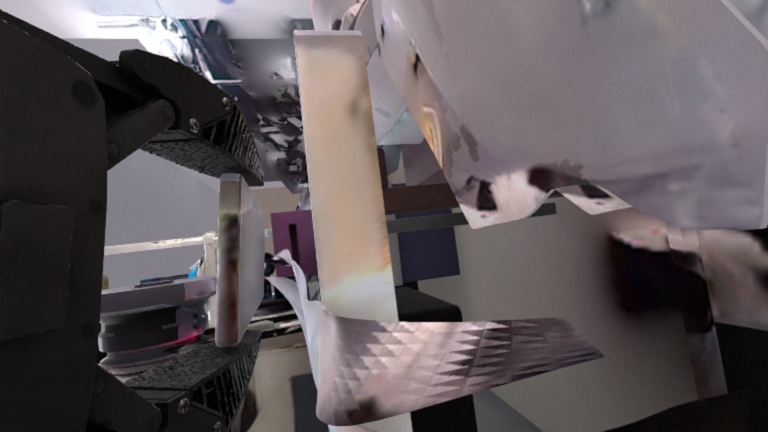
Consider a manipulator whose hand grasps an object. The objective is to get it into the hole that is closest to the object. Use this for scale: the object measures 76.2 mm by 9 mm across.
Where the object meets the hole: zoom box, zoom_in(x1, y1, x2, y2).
zoom_in(170, 170, 360, 360)
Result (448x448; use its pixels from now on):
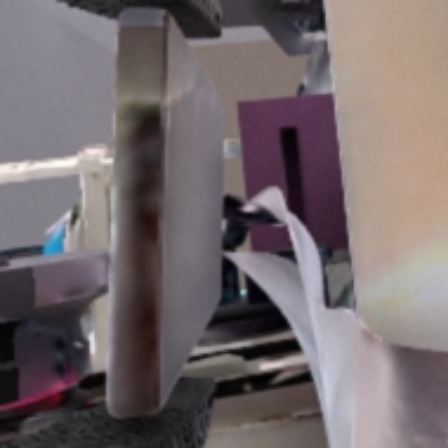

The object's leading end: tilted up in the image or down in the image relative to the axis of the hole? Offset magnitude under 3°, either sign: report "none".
none

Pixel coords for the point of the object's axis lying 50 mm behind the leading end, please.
(198, 201)

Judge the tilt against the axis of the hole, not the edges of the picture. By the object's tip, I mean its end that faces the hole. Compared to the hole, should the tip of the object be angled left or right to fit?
Right.

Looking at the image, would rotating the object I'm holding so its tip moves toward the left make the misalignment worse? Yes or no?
Yes

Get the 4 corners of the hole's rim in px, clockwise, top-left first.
(278, 127), (296, 125), (308, 250), (290, 253)

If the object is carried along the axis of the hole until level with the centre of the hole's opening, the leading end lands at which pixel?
(261, 199)

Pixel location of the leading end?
(210, 200)

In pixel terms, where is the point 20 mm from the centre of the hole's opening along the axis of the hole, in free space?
(291, 188)

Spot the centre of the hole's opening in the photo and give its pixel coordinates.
(293, 188)

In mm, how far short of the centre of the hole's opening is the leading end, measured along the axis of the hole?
Unclear from nearly end-on: about 162 to 215 mm. A look from the side would settle it.

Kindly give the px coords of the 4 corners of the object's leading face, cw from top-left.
(200, 106), (224, 107), (221, 296), (196, 297)

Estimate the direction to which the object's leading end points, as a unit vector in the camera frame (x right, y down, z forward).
[-0.27, 0.10, 0.96]

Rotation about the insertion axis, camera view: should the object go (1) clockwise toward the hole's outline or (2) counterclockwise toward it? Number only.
2

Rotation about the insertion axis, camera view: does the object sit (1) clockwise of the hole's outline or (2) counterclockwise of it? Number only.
1

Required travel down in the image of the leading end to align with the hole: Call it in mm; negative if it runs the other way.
-6.7

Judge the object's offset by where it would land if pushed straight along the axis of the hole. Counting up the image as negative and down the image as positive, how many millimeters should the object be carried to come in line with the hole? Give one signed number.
-6.7 mm
